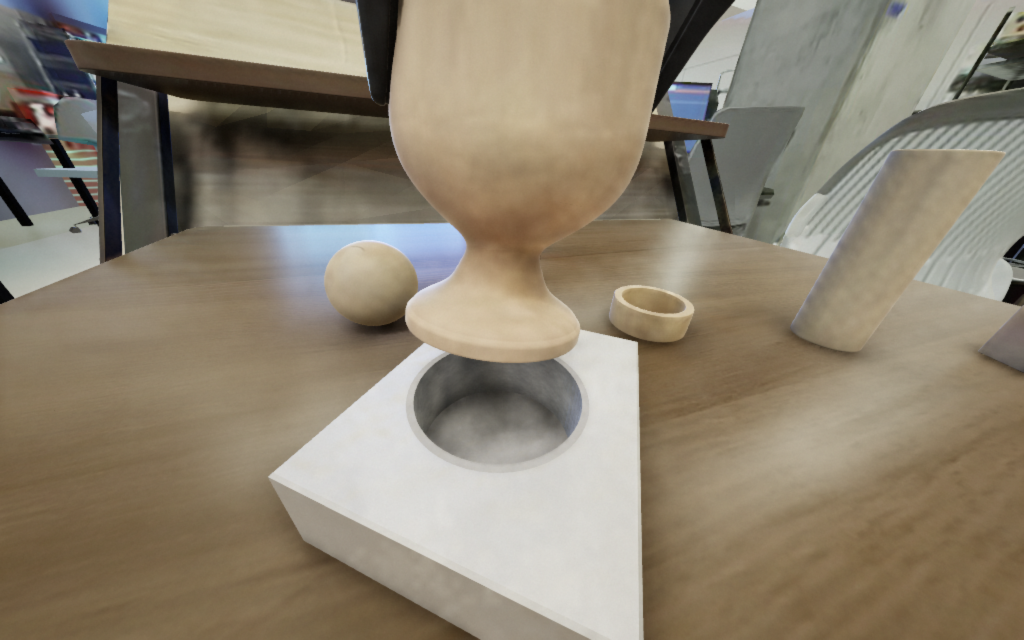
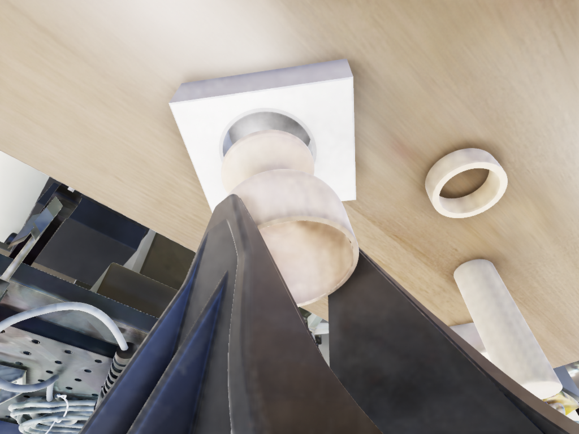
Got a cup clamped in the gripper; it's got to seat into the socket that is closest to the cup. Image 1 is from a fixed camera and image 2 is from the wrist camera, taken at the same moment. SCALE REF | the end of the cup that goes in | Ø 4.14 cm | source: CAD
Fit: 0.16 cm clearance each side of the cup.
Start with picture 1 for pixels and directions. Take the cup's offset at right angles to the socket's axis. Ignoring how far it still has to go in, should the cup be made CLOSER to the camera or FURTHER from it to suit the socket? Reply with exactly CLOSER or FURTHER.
CLOSER
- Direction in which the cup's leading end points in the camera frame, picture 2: [-0.17, -0.66, 0.73]
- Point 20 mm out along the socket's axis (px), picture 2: x=265, y=177
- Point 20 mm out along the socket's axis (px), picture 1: x=501, y=325
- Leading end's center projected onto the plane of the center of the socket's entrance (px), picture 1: x=492, y=382
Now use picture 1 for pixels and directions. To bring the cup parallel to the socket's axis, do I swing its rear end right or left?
Left
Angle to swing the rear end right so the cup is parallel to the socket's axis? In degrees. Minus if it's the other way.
-5.3
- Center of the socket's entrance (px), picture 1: x=499, y=389
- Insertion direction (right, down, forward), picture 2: [0.01, -0.67, 0.74]
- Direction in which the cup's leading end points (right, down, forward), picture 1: [-0.14, 0.93, 0.33]
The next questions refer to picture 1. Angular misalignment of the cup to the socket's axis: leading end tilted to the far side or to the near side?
Near side
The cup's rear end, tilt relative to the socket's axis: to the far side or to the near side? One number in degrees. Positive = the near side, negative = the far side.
-9.2
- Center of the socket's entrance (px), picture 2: x=267, y=153
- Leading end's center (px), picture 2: x=267, y=170
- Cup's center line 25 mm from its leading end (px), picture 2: x=276, y=206
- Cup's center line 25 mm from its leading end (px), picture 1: x=508, y=216
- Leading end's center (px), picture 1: x=494, y=323
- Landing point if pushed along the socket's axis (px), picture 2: x=270, y=148
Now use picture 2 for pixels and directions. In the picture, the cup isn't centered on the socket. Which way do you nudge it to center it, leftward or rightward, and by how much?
Leftward, 1 mm
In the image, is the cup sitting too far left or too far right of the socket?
Right
